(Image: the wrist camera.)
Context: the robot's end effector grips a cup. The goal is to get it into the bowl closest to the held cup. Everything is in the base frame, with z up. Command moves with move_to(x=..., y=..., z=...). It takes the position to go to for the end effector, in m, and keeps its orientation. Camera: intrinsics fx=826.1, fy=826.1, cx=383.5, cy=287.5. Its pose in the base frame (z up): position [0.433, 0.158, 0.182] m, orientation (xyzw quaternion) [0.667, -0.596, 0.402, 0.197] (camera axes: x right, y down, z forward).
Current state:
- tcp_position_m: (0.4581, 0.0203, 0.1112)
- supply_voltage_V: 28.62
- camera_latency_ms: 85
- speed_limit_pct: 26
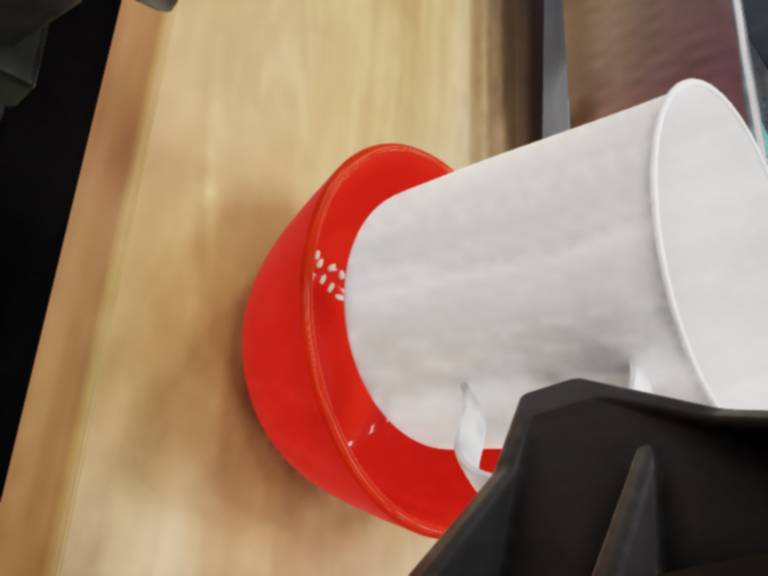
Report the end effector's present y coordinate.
0.0203

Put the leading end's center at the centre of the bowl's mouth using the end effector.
move_to(x=0.4580, y=0.0044, z=0.1033)

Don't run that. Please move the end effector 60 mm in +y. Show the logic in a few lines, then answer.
Now at (0.4581, 0.0203, 0.1112)
Move by (0.0000, 0.0600, 0.0000)
x: 0.4581 + 0.0000 = 0.4581
y: 0.0203 + 0.0600 = 0.0803
z: 0.1112 + 0.0000 = 0.1112
Final answer: move_to(x=0.4581, y=0.0803, z=0.1112)
